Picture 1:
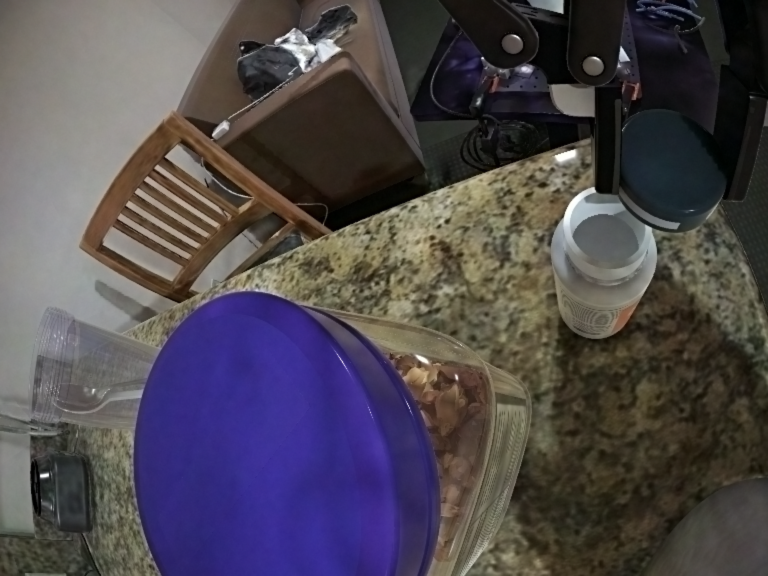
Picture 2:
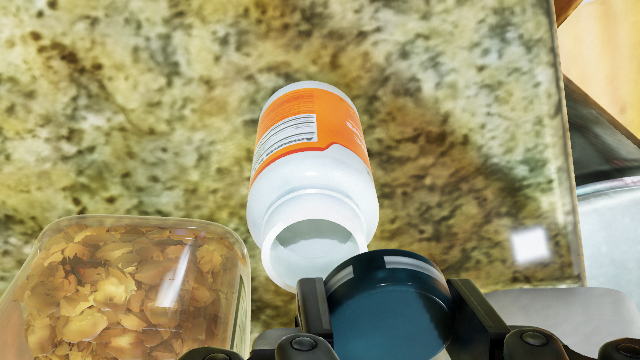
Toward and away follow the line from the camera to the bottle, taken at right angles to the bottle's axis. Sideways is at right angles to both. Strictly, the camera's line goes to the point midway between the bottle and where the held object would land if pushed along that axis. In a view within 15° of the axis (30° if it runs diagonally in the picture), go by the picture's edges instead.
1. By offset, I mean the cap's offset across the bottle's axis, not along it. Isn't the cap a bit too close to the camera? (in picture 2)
Yes
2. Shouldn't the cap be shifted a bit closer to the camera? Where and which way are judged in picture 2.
No
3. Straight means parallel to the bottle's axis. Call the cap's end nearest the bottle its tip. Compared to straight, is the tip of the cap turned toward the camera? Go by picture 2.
Yes
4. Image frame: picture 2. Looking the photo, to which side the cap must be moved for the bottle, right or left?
Left
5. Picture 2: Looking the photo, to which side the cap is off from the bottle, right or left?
Right
